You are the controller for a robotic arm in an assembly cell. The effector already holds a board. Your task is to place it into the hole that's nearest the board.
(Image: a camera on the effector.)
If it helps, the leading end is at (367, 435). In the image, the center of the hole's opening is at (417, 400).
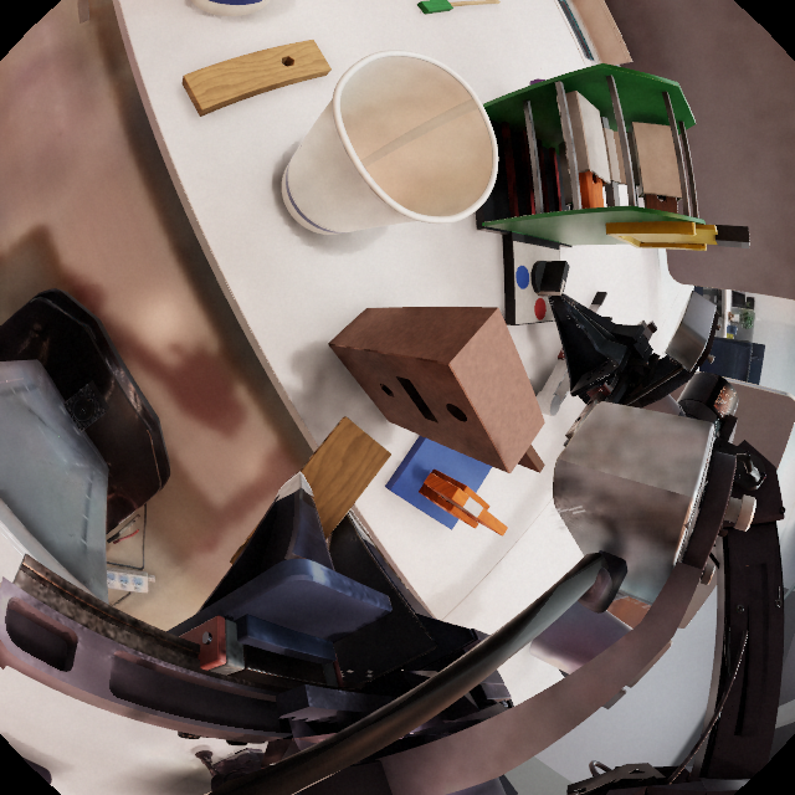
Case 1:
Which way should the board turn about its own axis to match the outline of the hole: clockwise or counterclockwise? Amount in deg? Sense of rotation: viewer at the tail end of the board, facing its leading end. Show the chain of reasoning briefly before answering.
Across its leading end, its midline runs from (344, 416) to (390, 454)
Matched to the hole, that would run from (348, 417) to (384, 452)
So it's rolled about 27° counterclockwise
=> clockwise, 27 degrees

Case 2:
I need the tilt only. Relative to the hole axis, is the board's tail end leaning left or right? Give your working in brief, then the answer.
Leading end at (367, 435)
30 mm back along its center line: (324, 490)
If it were straight, that would be at (320, 486)
The difference has a component of 5.2 px right
At about 2.39 px/mm, that's 5.2 / 2.39 = 2.2 mm
Its tail end leans asin(2.2 / 30) = 4° that way, so its leading end points left
=> right

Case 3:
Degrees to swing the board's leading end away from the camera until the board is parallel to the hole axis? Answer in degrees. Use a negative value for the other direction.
0

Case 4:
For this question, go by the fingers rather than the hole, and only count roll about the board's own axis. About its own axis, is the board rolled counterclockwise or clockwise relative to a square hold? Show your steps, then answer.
Across its leading end, its midline runs from (344, 416) to (390, 454)
Square in the fingers, that would run from (348, 417) to (384, 452)
So it's rolled about 27° counterclockwise
=> counterclockwise

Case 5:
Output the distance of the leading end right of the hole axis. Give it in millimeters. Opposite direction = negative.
-6.0
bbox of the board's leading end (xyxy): [342, 415, 392, 454]
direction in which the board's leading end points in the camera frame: [0.59, -0.75, 0.29]
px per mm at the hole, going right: 2.2
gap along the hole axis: 26.8 mm
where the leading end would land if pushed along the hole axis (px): (407, 392)
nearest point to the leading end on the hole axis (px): (378, 444)
